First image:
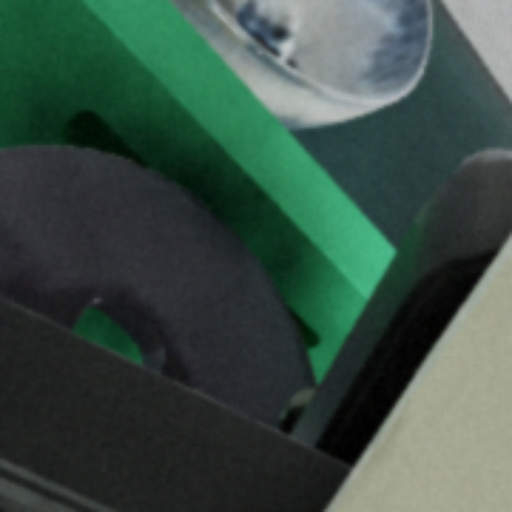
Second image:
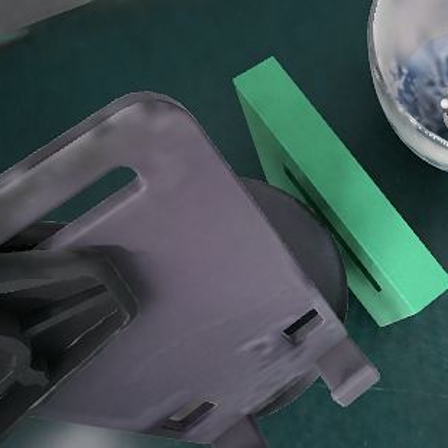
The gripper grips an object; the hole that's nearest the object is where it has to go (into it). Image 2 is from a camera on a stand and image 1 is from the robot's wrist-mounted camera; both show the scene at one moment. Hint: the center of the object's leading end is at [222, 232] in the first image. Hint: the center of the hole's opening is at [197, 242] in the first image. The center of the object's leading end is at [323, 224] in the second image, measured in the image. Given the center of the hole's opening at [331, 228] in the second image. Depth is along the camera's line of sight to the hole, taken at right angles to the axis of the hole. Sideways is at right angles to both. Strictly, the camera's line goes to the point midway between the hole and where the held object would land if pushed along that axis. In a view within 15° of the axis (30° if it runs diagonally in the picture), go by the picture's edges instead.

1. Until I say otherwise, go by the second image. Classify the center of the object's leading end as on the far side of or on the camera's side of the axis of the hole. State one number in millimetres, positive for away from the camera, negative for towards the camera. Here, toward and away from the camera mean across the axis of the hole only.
-8.3
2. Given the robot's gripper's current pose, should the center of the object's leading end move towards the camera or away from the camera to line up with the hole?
Away
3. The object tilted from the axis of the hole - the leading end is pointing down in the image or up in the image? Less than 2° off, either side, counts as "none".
none
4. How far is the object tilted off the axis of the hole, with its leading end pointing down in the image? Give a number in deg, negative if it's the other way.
-1.5
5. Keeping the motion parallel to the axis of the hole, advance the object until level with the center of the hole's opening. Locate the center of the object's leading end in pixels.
[330, 219]
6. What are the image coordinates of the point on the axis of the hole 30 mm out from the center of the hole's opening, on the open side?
[266, 273]
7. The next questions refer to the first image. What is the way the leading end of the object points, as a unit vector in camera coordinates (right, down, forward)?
[0.23, -0.68, 0.70]
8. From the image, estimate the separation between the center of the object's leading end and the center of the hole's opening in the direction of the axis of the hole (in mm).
3.2 mm
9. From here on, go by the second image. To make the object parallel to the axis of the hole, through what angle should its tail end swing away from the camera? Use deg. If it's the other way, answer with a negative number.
-3.6
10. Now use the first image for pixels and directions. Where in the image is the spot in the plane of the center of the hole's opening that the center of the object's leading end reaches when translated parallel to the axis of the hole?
[227, 222]
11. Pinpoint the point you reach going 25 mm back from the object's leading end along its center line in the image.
[166, 331]
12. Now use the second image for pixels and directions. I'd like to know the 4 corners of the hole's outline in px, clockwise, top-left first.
[281, 160], [382, 289], [378, 293], [284, 172]
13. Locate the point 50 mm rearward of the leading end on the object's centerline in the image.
[208, 309]
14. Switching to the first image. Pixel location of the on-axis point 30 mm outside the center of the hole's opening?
[134, 354]
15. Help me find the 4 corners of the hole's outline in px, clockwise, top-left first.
[53, 131], [88, 105], [325, 341], [289, 358]
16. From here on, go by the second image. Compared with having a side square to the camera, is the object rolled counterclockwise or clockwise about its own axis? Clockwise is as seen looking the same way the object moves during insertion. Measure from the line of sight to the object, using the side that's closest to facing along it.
Counterclockwise
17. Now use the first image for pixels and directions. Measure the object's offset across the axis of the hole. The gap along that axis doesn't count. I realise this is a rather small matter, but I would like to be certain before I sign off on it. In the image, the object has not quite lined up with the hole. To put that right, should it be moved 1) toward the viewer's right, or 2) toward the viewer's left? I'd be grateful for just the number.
2
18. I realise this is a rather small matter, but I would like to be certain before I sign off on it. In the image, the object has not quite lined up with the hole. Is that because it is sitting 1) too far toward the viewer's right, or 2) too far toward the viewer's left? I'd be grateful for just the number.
1
